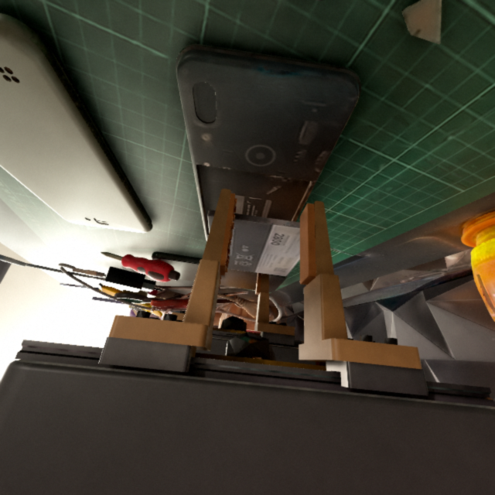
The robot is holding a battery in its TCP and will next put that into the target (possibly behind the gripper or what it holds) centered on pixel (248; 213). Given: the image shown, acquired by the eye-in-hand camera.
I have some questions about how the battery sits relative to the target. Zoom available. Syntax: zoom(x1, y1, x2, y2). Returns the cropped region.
zoom(160, 100, 380, 320)
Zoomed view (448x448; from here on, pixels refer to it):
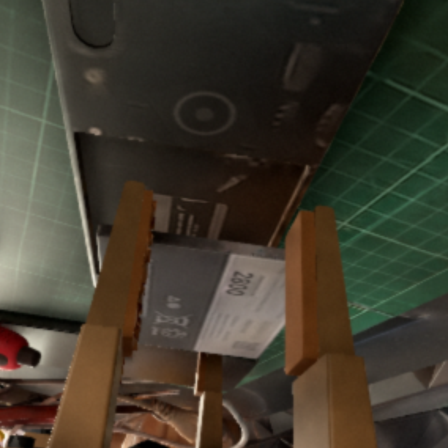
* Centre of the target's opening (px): (180, 231)
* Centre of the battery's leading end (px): (196, 301)
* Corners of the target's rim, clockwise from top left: (72, 130), (312, 165), (248, 295), (95, 274)
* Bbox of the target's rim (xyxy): [72, 130, 312, 295]
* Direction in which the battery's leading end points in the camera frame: [0.10, -0.90, 0.42]
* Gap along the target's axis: 23 mm
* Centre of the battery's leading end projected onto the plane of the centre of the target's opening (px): (203, 240)

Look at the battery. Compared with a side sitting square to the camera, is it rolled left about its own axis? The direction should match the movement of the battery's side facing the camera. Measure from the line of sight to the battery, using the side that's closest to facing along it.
No

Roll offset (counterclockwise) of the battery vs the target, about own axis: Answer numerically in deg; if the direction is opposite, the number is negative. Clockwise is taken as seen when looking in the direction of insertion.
-1

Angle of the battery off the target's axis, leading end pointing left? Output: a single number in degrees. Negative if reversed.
1

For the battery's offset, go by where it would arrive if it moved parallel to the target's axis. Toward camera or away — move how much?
4 mm toward the camera.
